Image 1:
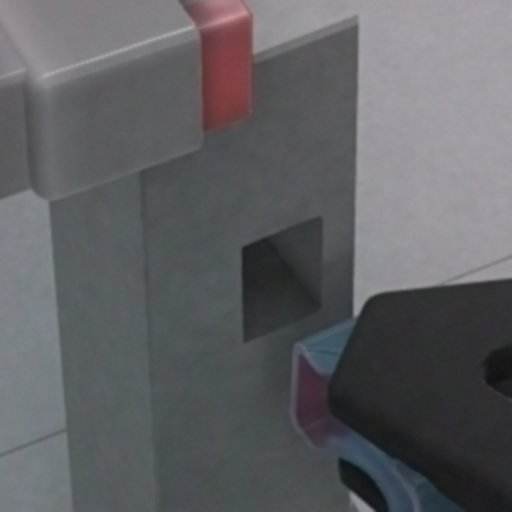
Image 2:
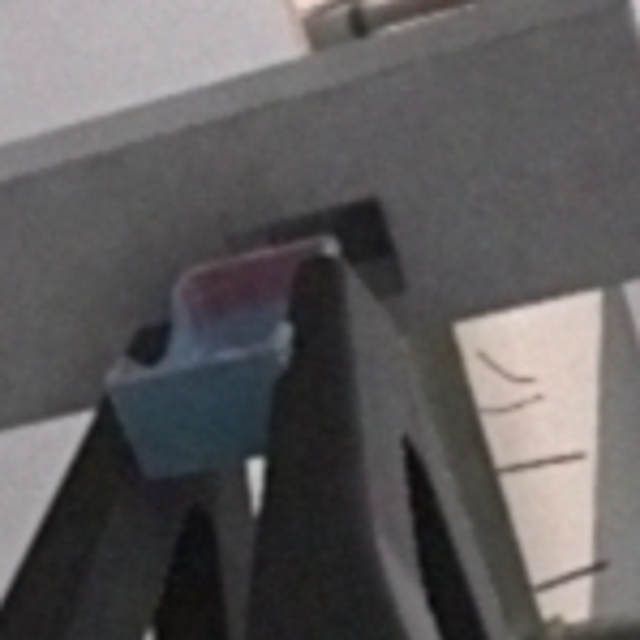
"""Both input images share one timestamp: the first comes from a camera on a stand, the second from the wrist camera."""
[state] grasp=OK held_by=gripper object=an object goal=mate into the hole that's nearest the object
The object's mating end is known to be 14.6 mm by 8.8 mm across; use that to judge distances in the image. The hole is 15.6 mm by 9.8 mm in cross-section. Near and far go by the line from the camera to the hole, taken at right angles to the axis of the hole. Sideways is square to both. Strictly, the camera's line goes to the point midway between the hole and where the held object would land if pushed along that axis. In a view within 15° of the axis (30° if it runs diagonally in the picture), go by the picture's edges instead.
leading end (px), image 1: (325, 362)
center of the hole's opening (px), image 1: (282, 279)
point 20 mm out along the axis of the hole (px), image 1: (376, 405)
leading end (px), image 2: (276, 295)
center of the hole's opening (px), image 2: (315, 263)
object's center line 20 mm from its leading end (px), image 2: (218, 401)
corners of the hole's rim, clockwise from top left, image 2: (222, 235), (378, 194), (410, 292), (254, 330)
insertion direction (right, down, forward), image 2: [0.24, -0.21, 0.95]
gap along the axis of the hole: 11 mm
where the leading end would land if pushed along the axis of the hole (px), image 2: (299, 255)
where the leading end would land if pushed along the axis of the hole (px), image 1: (272, 291)
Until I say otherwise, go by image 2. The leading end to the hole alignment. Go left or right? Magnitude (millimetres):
right, 2 mm
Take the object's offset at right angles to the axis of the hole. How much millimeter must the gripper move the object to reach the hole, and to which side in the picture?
2 mm to the right
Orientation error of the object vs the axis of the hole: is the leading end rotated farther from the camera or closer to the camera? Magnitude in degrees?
closer, 5 degrees
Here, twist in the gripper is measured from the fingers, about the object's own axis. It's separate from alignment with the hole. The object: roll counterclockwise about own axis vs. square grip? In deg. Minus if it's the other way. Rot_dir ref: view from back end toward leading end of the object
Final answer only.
-1
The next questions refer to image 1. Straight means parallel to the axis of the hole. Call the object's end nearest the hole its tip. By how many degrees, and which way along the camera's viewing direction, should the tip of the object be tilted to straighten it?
5° away from the camera
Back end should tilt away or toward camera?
toward
